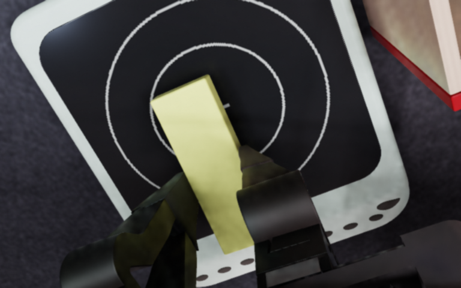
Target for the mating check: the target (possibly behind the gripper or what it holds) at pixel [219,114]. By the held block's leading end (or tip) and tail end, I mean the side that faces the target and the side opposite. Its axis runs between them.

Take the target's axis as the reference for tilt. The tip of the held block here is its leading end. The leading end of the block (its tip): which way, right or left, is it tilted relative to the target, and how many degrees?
Right, 5°
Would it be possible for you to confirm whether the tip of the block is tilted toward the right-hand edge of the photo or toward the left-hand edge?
It is tilted toward the right-hand edge.
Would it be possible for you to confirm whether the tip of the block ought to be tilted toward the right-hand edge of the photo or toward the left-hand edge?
It ought to be tilted toward the left-hand edge.
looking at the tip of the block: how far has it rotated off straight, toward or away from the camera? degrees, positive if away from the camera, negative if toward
+6°
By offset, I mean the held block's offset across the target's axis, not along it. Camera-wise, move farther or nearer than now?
Nearer
